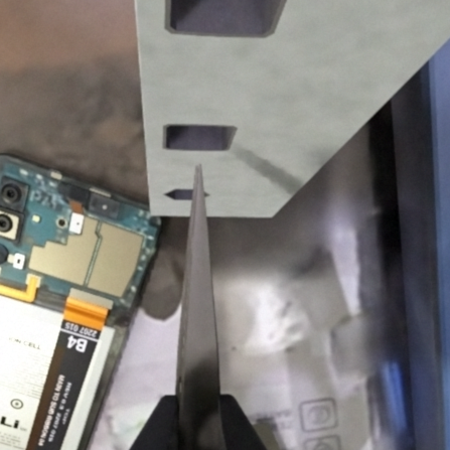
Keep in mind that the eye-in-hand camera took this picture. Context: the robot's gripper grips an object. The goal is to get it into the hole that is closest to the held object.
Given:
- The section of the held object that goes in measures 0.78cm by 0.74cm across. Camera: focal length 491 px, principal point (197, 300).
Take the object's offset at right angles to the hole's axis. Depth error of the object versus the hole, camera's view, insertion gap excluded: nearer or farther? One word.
nearer
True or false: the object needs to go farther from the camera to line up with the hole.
True
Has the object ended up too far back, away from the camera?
No
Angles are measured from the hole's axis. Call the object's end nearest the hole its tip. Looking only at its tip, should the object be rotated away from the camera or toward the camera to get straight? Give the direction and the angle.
Away from the camera, 13.2°
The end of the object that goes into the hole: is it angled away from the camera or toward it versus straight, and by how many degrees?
Toward the camera, 13.2°
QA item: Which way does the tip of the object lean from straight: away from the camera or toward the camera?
The tip leans 13.2° toward the camera.
